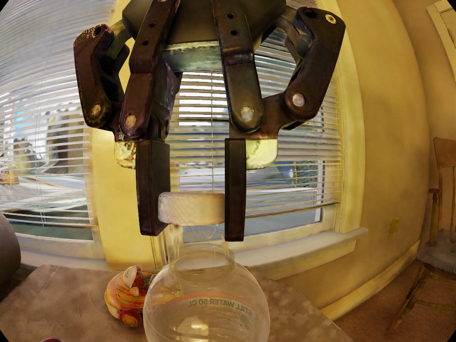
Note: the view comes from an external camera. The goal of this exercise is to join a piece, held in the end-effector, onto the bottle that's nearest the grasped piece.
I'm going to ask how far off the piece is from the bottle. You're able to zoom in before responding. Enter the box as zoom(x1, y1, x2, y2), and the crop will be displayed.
zoom(150, 190, 260, 300)
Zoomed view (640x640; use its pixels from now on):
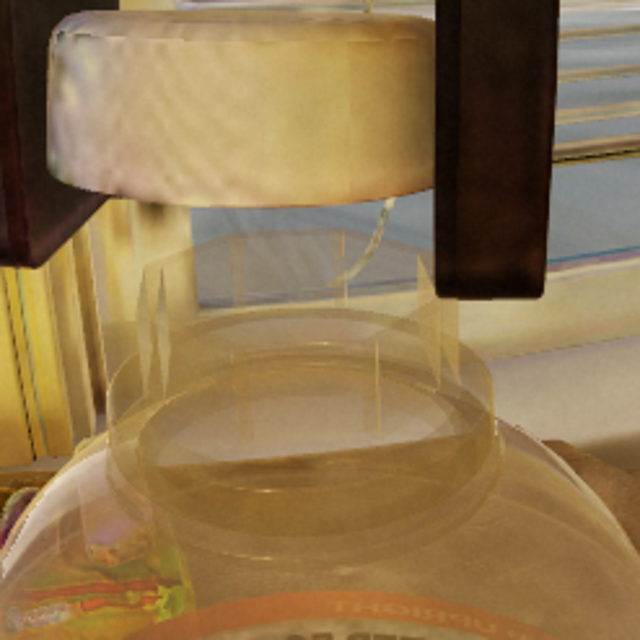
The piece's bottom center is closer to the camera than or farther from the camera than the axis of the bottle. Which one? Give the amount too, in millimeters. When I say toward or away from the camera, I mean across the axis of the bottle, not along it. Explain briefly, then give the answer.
Bottom at (252, 169), bottle at (295, 283)
Gap along the axis ≈ 8.3 mm
Pushed straight on, it lands at (258, 276)
Its miss has a component of 7.8 px farther from the camera
Scale that way ≈ 5.31 px/mm
Offset = 7.8 / 5.31 = 1.5 mm
Answer: Farther, 1.5 mm
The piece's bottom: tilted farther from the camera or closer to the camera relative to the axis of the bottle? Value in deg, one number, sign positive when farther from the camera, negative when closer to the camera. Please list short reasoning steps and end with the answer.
If it were straight, the piece would be seen about 73° from end-on
It's seen about 81° from end-on
Its top leans 81 - 73 = 8° farther from the camera, so its bottom points closer to the camera
Answer: -8
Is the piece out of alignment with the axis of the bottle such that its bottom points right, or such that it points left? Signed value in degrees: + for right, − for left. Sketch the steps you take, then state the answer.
Bottom at (252, 169)
10 mm back along its center line: (252, 29)
If it were straight, that would be at (247, 31)
The difference has a component of 4.7 px right
At about 14.21 px/mm, that's 4.7 / 14.21 = 0.3 mm
Its top leans asin(0.3 / 10) = 2° that way, so its bottom points left
Answer: -2
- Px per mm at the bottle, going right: 13.9
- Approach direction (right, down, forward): [0.01, 1.00, 0.05]
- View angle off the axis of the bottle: 67°
